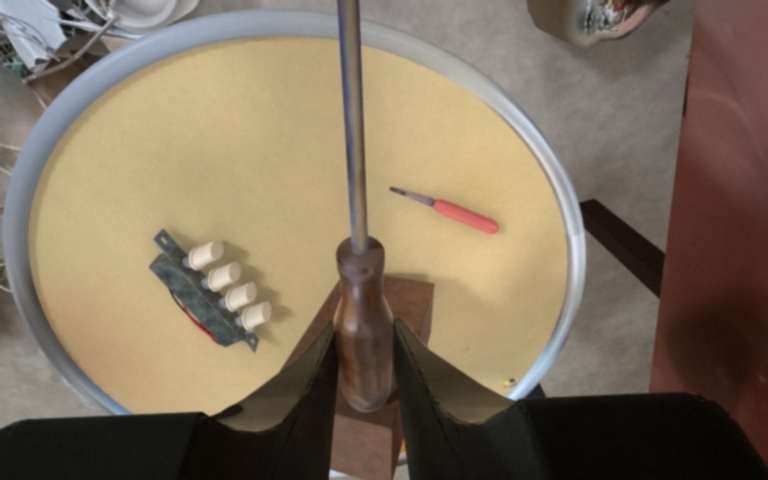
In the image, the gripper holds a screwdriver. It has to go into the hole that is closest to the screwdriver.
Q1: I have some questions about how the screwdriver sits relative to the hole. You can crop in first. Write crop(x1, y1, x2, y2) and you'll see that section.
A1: crop(180, 210, 450, 480)
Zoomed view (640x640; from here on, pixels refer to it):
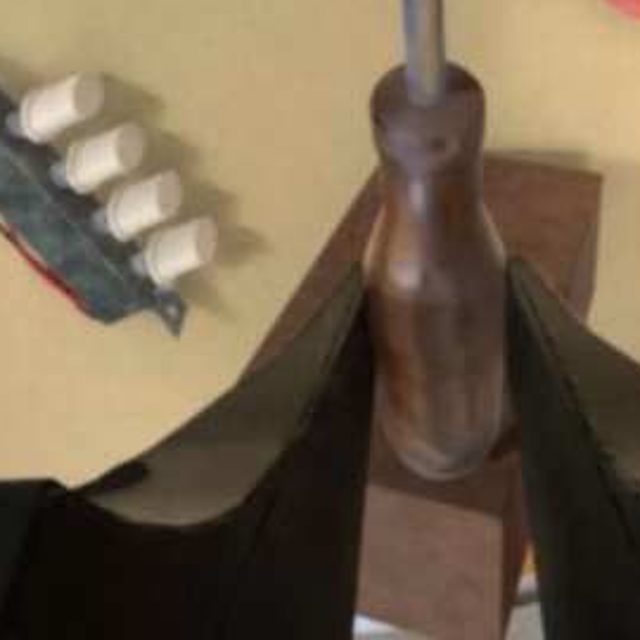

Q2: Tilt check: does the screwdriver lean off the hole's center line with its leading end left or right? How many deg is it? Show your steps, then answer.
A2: Leading end at [443, 434]
50 mm back along its center line: [435, 266]
If it were straight, that would be at [436, 218]
The difference has a component of 1.8 px left
At about 6.64 px/mm, that's 1.8 / 6.64 = 0.3 mm
Its back end leans asin(0.3 / 50) = 0° that way
So: 0°

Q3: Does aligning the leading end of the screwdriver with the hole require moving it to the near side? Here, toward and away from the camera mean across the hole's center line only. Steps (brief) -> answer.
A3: Leading end at [443, 434], hole at [453, 396]
Gap along the axis ≈ 4.9 mm
Pushed straight in, it lands at [443, 451]
Its miss has a component of 55.0 px to the near side
Scale that way ≈ 4.34 px/mm
Offset = 55.0 / 4.34 = 12.7 mm
So: No

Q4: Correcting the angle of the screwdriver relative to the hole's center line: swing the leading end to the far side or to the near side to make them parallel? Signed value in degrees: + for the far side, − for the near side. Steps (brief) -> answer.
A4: Leading end at [443, 434]
50 mm back along its center line: [435, 266]
If it were straight, that would be at [436, 218]
The difference has a component of 43.0 px to the near side
At about 4.37 px/mm, that's 43.0 / 4.37 = 9.8 mm
Its back end leans asin(9.8 / 50) = 11° that way, so its leading end points to the far side
So: -11

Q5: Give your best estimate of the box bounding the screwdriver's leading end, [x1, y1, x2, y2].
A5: [393, 388, 493, 483]

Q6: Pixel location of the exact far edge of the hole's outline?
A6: [451, 354]

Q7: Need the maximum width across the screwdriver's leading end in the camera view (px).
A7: 100 px

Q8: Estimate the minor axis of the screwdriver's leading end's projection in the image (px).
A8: 94 px

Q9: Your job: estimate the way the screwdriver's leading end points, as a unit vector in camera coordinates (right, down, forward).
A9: [-0.01, 0.75, 0.66]

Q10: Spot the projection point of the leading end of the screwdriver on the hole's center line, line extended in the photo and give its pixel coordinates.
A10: [452, 378]
